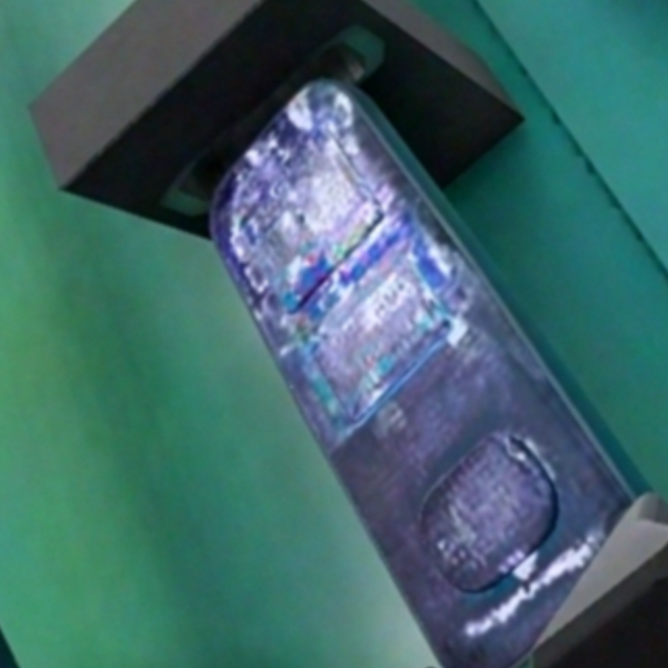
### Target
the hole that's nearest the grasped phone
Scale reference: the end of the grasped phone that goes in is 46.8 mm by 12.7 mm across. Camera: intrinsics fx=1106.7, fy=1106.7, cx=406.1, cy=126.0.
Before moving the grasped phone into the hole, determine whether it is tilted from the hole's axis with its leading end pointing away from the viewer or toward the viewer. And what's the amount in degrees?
1 degree away
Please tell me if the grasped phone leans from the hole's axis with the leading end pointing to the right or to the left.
Left
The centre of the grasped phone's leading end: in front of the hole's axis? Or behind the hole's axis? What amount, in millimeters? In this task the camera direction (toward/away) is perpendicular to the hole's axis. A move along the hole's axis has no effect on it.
0.4 mm behind
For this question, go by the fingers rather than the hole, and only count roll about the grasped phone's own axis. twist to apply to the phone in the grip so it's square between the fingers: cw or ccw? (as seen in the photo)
cw
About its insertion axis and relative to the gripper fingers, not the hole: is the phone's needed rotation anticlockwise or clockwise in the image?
clockwise
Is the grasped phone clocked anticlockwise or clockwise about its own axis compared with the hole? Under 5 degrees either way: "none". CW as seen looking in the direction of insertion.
Anticlockwise
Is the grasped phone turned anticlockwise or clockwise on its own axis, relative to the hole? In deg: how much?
7 degrees anticlockwise
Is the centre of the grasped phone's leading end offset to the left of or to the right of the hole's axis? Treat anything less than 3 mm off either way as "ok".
ok
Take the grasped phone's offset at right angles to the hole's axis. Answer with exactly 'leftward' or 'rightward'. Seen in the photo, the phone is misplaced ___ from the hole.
leftward
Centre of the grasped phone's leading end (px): (270, 138)
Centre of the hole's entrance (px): (273, 125)
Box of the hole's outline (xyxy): [179, 43, 365, 201]
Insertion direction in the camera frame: [-0.45, -0.71, 0.55]
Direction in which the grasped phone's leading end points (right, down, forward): [-0.49, -0.67, 0.56]
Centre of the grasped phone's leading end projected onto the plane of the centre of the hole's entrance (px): (266, 130)
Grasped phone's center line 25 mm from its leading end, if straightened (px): (317, 225)
